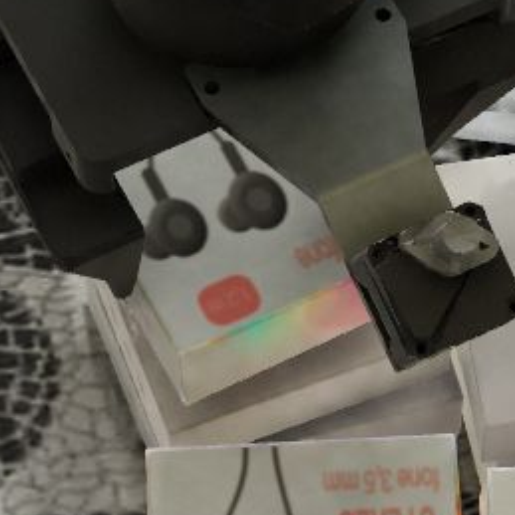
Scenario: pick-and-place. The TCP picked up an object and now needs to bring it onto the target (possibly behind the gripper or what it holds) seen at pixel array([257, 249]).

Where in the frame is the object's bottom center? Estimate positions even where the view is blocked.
[256, 226]

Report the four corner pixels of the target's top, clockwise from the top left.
[63, 166], [339, 74], [453, 332], [171, 432]

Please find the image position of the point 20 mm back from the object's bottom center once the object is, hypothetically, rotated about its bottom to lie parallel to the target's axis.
[257, 190]

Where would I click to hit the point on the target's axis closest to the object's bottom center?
[257, 226]

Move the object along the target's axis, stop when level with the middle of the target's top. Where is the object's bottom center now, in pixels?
[256, 248]

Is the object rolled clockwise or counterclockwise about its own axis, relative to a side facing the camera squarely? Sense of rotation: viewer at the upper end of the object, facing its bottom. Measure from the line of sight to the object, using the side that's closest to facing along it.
Counterclockwise

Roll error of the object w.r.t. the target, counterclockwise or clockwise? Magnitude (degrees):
Counterclockwise, 6°

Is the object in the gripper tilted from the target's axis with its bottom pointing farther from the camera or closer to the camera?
Closer

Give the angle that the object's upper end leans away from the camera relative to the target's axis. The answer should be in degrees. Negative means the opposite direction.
7

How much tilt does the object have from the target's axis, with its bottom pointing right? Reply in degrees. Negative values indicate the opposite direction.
3

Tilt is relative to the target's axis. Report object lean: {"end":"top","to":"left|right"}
{"end":"top","to":"left"}
